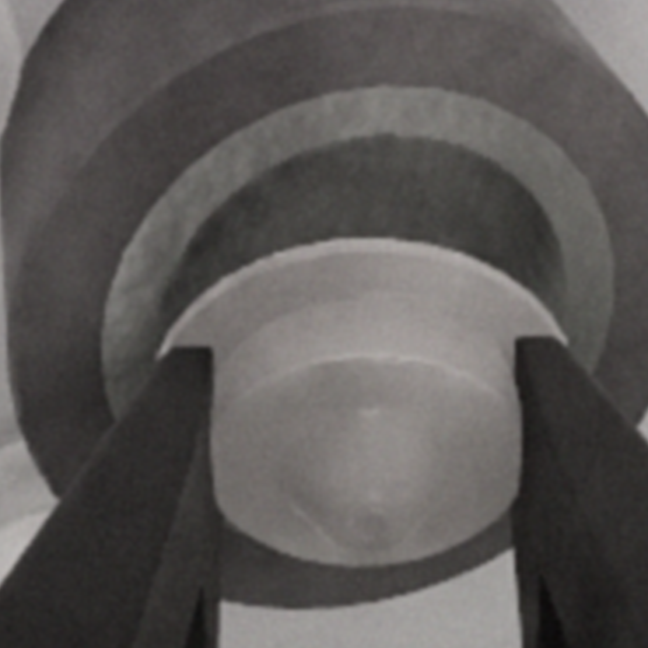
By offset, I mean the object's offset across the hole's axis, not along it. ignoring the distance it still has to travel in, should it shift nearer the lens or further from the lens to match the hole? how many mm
further from the lens, 2.2 mm
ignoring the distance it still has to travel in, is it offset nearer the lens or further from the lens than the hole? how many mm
nearer the lens, 2.2 mm
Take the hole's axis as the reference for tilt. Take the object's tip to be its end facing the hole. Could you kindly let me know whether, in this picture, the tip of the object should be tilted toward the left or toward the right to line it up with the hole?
The tip should be tilted toward the left.
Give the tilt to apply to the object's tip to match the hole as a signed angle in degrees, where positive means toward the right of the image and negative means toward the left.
-15°
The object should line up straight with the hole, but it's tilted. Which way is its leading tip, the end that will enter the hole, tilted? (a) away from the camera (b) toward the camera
b
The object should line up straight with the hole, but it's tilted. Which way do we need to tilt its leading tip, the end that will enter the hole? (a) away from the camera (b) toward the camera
a
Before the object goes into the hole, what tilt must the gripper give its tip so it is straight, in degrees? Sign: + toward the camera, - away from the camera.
-10°
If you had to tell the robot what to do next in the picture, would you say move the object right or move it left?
I'd say move it right.
